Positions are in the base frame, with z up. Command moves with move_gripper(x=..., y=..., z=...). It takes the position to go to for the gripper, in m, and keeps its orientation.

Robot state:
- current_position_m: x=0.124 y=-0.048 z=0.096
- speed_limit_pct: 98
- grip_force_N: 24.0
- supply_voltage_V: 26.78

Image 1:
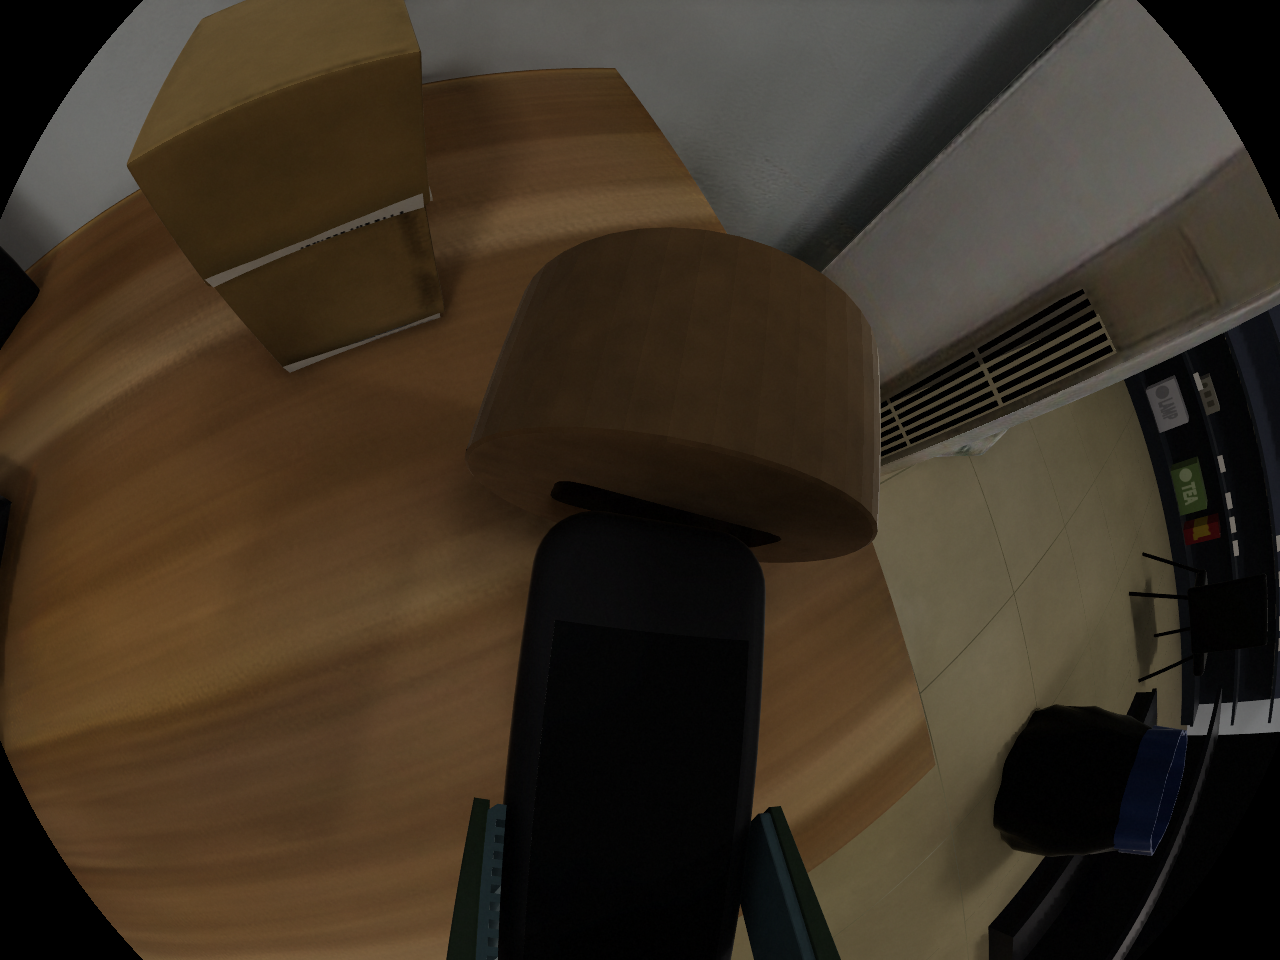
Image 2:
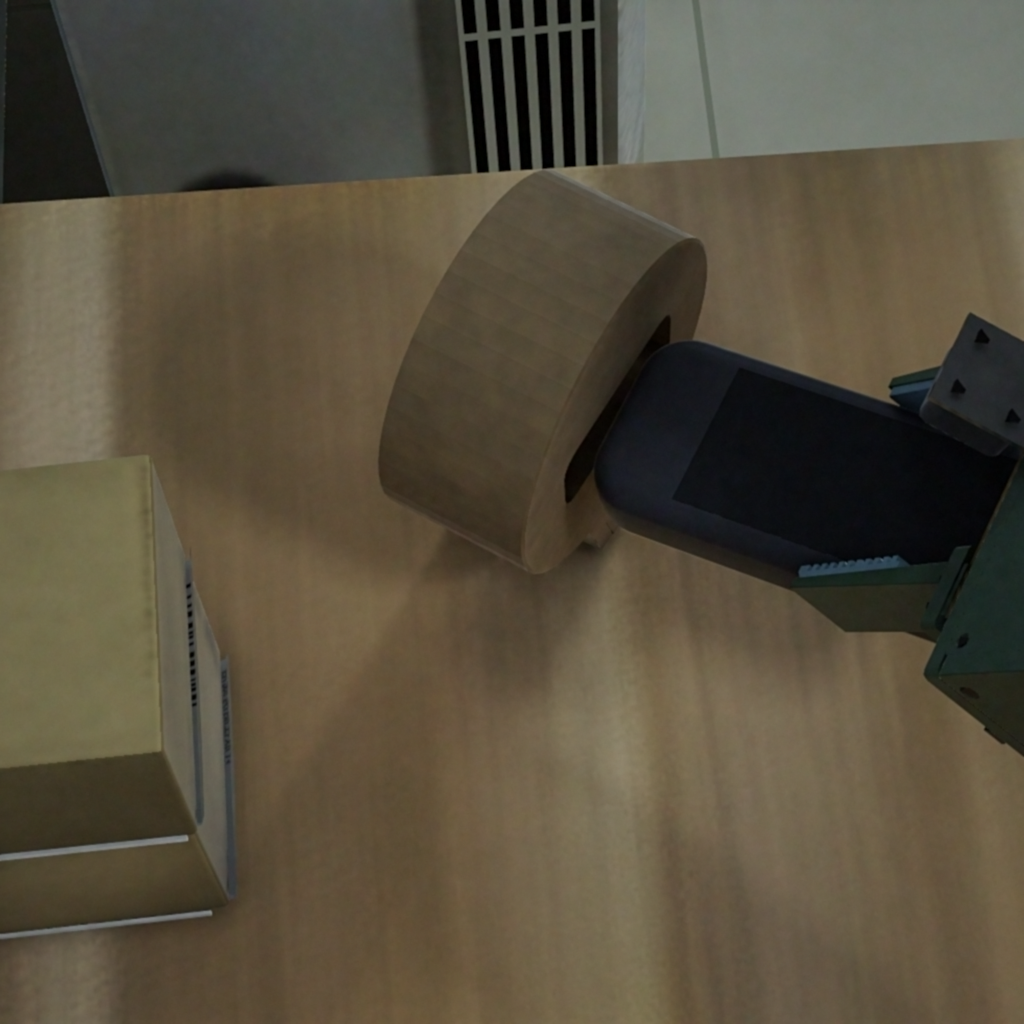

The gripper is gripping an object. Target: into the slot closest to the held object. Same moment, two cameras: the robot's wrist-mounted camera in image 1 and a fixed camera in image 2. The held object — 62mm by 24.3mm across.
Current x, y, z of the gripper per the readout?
x=0.124 y=-0.048 z=0.096
